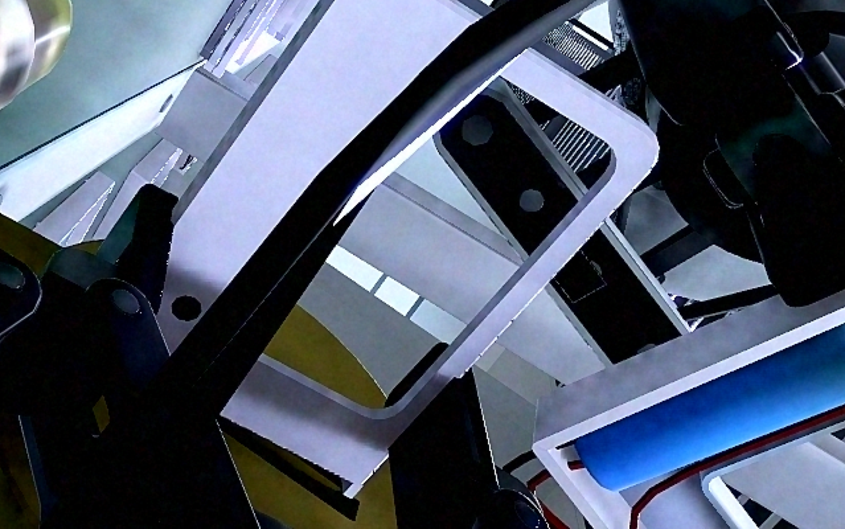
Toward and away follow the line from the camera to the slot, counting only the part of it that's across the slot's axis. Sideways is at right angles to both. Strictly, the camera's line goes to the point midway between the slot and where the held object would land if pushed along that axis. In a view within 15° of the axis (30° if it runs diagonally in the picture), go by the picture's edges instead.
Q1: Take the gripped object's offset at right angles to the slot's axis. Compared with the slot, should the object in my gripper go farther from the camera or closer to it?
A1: It should go farther from the camera.

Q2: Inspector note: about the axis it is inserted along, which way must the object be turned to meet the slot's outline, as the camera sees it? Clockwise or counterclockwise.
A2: clockwise

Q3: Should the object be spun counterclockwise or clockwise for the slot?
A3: Clockwise

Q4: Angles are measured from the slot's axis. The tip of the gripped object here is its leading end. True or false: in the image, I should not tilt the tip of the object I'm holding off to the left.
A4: True

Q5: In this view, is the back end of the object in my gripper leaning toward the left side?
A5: No

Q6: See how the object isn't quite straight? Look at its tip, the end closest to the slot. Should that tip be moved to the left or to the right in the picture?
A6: Right

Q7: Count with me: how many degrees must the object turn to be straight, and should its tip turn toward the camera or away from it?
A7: 5 degrees, away from the camera.

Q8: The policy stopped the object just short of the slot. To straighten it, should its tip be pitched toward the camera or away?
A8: Its tip should be pitched away from the camera.

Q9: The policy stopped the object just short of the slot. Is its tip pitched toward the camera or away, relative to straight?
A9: Its tip is pitched toward the camera.
